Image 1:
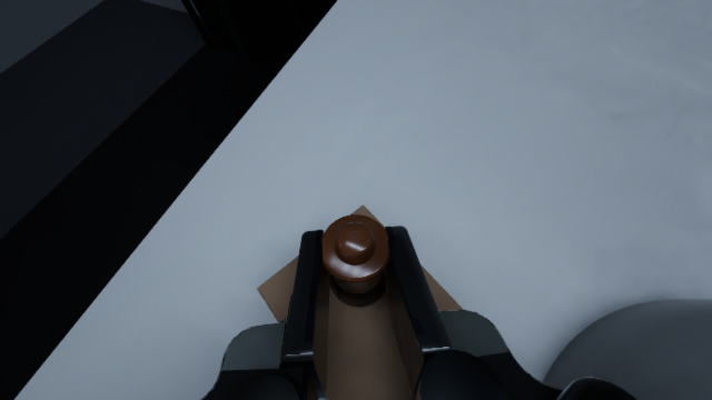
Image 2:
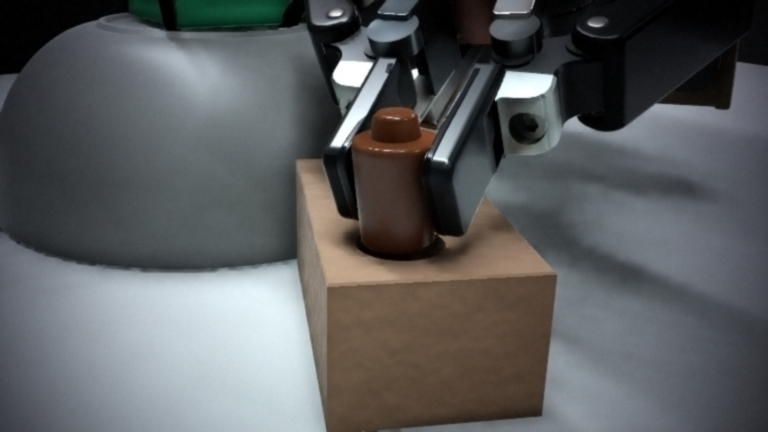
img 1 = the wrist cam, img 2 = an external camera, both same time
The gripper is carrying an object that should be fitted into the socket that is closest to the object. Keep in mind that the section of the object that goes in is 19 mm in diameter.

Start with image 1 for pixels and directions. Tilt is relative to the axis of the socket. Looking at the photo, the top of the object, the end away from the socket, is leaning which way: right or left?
right
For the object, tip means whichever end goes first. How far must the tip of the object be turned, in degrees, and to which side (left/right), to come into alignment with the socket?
2 degrees, right
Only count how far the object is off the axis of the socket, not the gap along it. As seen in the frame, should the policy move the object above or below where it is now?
Below
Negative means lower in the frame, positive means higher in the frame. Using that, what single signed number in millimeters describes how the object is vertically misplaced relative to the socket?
+2 mm
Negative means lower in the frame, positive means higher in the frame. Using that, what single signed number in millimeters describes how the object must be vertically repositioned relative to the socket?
-2 mm
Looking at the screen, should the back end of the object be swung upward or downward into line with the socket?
downward
